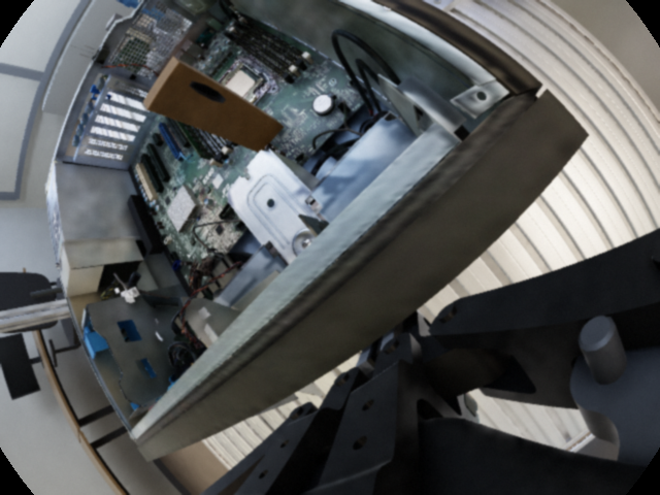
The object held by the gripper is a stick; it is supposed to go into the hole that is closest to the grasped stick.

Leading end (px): [314, 218]
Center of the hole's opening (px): [208, 92]
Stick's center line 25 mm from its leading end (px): [344, 255]
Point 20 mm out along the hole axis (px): [219, 104]
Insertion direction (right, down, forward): [-0.64, -0.74, 0.19]
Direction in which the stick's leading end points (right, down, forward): [-0.61, -0.74, 0.29]
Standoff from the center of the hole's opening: 130.7 mm
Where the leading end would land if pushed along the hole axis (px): [204, 96]

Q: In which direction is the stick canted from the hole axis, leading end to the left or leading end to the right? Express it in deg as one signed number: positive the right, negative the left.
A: 1.3

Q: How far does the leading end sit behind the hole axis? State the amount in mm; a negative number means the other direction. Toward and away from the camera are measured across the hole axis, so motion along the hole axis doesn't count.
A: 0.3

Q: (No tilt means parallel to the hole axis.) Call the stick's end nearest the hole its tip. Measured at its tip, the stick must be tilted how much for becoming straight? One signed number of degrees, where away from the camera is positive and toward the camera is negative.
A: -6.1°

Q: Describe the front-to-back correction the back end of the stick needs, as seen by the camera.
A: Leaning away from the camera

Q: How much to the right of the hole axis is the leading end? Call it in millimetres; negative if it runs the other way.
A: -3.9

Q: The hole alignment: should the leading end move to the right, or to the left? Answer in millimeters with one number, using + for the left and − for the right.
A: -3.9
